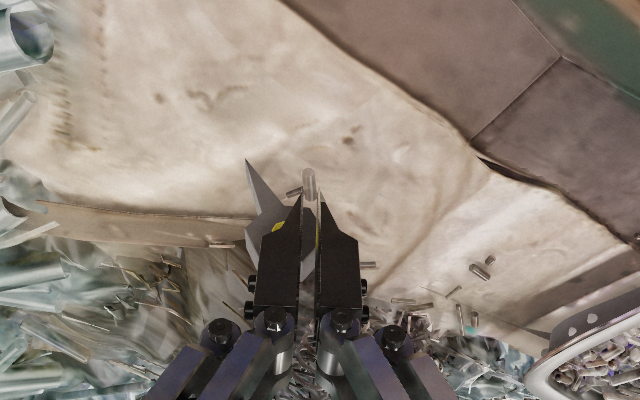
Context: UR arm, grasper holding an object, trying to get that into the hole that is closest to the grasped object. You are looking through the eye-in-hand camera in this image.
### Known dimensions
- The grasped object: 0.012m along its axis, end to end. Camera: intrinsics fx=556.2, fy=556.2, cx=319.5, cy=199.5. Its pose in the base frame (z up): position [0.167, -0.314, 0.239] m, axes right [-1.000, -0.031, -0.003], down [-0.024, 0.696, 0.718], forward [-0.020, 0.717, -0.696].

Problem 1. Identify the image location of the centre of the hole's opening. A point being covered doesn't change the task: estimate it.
[285, 231]
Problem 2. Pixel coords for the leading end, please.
[311, 198]
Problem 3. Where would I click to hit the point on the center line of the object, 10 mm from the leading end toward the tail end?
[308, 176]
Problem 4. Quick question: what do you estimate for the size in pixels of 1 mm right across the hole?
2.8
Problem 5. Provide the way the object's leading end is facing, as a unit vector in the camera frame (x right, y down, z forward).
[0.08, 0.73, 0.67]
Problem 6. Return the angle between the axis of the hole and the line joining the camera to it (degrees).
41°
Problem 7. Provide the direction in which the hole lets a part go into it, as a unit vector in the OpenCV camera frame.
[-0.03, 0.70, 0.72]
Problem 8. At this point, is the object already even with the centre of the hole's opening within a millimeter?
no
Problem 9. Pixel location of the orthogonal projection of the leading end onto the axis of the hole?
[285, 206]
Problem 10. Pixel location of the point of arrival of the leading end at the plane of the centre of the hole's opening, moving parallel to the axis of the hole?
[310, 223]
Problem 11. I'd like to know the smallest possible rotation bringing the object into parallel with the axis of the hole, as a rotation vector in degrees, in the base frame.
[-3, 0, -6]
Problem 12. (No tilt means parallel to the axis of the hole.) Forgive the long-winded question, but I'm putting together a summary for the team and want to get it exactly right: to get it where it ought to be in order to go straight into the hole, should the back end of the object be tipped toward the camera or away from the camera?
Toward
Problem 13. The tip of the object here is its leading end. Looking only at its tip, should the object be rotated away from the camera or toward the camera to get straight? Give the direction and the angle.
Away from the camera, 4°
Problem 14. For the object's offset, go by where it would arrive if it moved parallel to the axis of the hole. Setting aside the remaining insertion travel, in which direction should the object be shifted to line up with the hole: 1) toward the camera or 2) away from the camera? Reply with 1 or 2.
1
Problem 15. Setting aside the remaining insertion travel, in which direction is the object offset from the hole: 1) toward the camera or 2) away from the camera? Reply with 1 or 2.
2
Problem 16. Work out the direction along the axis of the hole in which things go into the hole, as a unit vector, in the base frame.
[0.00, 1.00, 0.00]
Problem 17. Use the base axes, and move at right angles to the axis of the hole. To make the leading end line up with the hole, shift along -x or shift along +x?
+x
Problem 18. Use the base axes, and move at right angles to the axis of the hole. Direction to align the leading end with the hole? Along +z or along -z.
+z
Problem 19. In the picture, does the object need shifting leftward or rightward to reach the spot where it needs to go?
It needs shifting leftward.
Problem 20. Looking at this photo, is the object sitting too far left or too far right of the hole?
It's sitting too far right.
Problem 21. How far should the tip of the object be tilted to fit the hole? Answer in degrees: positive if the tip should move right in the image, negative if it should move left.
-6°
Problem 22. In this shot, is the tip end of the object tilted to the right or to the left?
It's tilted to the right.
